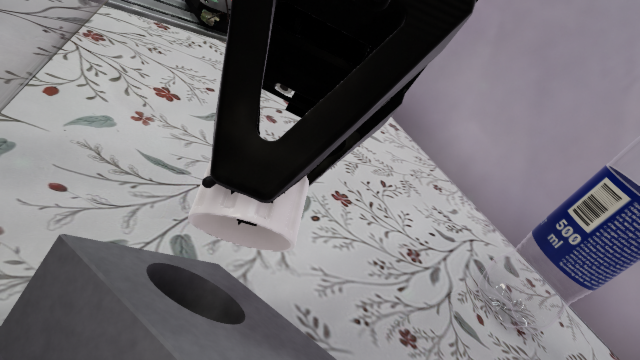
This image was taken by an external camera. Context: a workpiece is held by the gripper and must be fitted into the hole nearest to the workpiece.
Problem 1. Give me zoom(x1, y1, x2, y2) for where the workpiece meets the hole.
zoom(40, 80, 310, 350)
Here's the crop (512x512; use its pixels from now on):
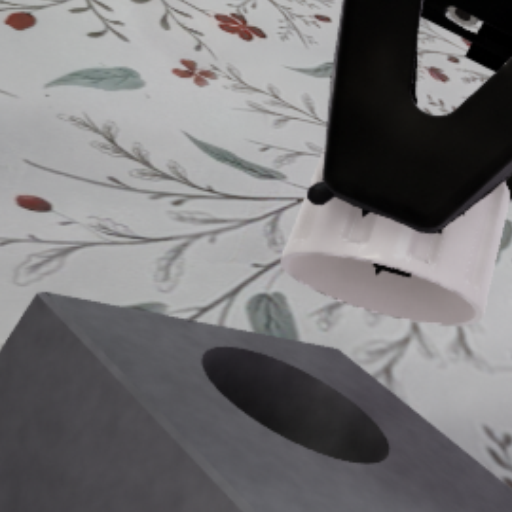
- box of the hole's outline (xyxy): [202, 346, 389, 463]
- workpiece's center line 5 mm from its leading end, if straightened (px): (401,260)
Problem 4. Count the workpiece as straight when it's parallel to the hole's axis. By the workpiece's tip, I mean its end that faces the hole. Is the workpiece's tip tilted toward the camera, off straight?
Yes.
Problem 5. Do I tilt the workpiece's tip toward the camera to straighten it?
No.
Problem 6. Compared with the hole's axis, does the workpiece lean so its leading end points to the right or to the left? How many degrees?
right, 13.7°
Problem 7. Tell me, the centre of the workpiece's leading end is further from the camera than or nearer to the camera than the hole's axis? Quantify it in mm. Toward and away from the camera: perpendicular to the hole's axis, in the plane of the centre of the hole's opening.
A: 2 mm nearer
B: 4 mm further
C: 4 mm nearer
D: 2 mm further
C
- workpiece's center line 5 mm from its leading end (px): (393,258)
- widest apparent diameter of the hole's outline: 211 px
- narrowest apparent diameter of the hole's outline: 67 px
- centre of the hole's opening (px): (299,402)
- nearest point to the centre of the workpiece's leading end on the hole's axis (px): (372,281)
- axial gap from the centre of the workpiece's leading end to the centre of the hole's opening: 19 mm
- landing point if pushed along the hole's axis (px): (306,417)
